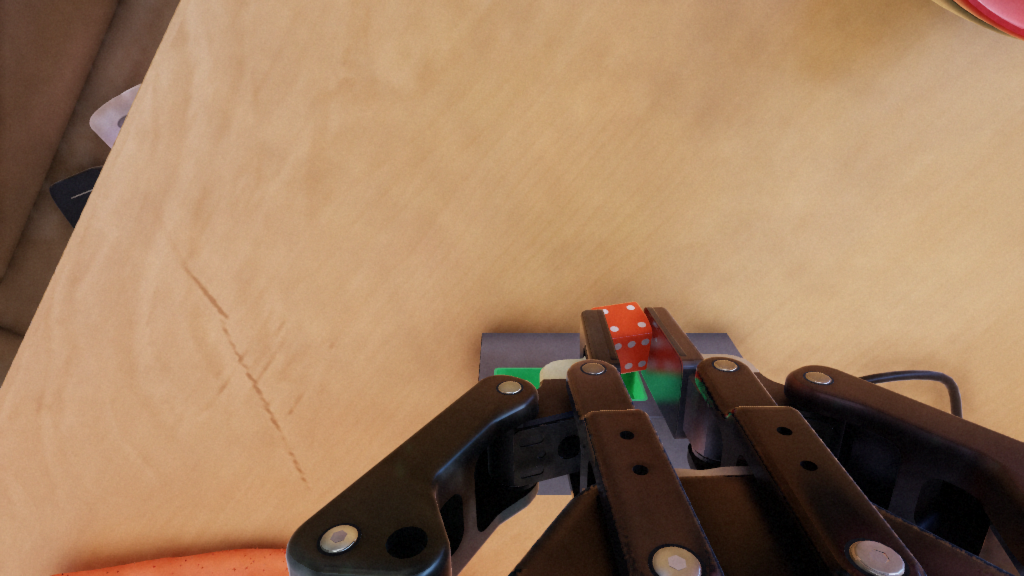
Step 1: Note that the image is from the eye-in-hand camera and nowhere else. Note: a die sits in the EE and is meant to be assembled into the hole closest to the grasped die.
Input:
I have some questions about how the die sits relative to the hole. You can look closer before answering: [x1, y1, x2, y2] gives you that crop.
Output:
[550, 280, 700, 430]
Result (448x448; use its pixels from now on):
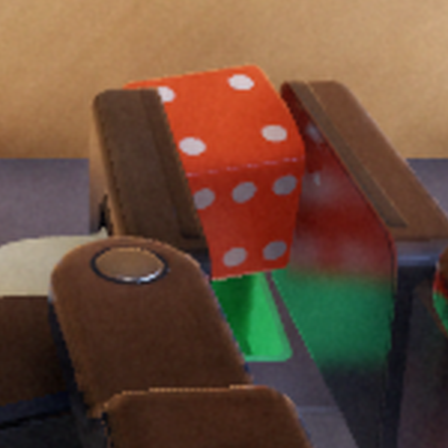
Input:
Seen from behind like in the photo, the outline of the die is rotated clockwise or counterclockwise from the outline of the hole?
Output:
counterclockwise
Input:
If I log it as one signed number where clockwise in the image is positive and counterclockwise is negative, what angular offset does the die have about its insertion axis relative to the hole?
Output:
-12°
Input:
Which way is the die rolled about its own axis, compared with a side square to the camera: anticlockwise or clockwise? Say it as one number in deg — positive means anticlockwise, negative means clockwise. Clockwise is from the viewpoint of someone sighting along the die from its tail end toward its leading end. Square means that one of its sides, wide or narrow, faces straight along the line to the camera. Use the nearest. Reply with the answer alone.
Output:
+26
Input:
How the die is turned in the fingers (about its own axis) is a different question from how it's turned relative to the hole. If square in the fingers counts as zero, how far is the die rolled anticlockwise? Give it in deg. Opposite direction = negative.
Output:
+11
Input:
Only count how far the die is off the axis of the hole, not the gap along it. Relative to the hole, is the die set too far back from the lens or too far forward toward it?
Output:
Too far forward toward the lens, 3 mm.
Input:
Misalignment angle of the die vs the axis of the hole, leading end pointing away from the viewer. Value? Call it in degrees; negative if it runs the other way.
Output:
+8
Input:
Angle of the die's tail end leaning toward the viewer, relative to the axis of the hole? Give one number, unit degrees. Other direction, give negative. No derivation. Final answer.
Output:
+8
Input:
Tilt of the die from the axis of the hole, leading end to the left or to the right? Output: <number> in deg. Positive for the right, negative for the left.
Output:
-1
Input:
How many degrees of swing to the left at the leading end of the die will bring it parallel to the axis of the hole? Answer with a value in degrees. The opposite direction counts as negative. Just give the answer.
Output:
-1
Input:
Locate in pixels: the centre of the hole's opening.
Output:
(194, 309)
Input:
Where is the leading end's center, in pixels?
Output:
(202, 232)
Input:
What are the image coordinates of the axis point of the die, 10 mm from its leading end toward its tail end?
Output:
(211, 156)
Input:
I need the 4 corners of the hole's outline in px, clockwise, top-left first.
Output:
(110, 266), (254, 266), (285, 356), (130, 356)
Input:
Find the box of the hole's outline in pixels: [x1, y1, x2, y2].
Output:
[110, 266, 285, 356]
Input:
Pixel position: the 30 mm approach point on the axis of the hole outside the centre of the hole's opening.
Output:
(221, 60)
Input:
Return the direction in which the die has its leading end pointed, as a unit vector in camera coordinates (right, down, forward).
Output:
[0.02, 0.82, 0.58]
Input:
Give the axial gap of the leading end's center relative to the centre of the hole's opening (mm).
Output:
12
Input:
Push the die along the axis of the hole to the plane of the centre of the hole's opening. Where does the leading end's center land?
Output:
(192, 327)
